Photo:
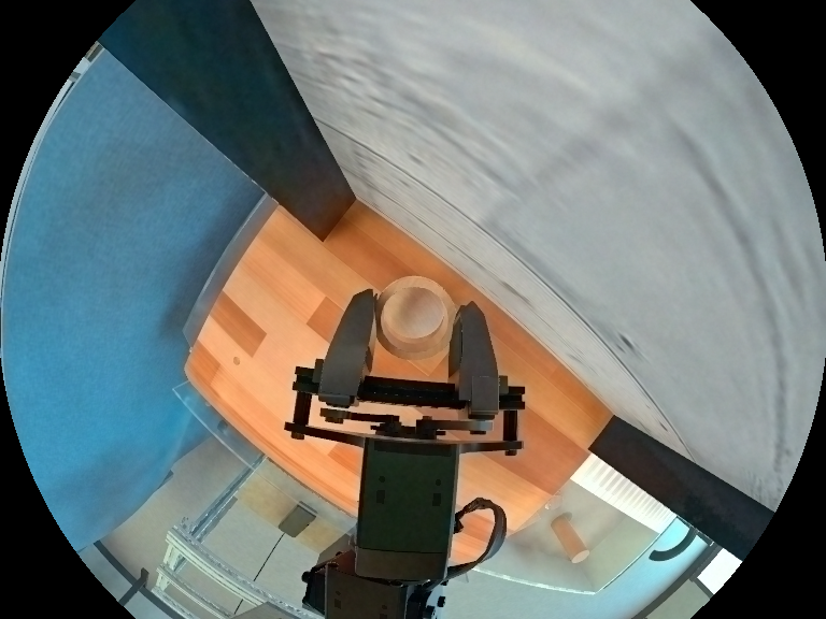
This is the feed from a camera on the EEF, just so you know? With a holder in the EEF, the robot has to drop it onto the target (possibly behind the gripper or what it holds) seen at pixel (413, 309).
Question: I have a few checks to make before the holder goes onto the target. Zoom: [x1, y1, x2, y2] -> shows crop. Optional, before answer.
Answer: [360, 260, 470, 370]
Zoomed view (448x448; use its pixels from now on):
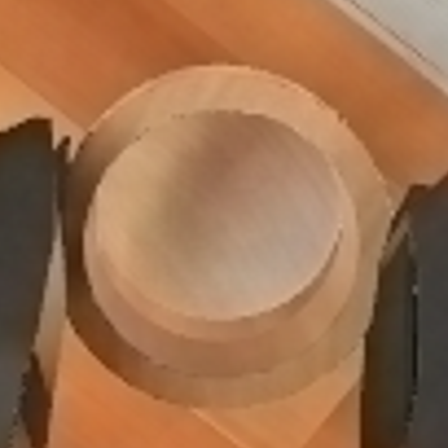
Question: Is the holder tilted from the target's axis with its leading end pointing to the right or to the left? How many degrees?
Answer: 0.8° left
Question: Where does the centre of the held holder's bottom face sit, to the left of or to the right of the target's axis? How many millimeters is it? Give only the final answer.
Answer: 0.1 mm left
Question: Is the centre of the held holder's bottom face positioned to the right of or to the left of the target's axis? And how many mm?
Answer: 0.1 mm left
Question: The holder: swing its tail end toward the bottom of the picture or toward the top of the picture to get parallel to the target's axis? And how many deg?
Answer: 7.6° up
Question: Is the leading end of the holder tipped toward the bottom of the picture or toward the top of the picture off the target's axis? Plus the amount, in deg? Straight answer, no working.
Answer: 7.6° up
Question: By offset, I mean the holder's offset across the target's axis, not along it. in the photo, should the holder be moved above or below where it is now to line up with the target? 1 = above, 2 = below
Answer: 1
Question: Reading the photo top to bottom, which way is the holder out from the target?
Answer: Toward the bottom
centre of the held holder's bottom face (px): (219, 222)
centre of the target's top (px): (217, 203)
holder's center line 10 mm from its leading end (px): (220, 237)
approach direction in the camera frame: [-0.01, -0.04, 1.00]
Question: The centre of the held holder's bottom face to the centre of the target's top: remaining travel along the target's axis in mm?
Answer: Can't tell exactly when looking along the axis: probably 17 to 36 mm. A look from the side would help.
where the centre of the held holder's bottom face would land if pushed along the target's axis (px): (217, 211)
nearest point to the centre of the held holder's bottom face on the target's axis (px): (219, 212)
